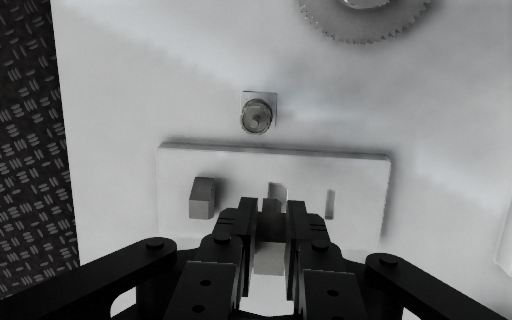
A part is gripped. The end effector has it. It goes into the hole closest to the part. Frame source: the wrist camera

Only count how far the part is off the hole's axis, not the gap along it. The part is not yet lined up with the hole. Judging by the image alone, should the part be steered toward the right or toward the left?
Toward the right
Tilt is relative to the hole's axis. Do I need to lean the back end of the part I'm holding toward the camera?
Yes.
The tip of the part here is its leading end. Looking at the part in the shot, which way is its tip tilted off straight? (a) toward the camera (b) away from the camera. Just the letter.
a
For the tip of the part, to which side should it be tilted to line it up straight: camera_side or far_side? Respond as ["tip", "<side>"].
["tip", "far_side"]
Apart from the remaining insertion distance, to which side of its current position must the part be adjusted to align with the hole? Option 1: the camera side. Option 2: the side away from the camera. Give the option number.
2
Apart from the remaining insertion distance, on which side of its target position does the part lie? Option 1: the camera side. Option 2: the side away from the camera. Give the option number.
1
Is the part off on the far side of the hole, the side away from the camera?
No
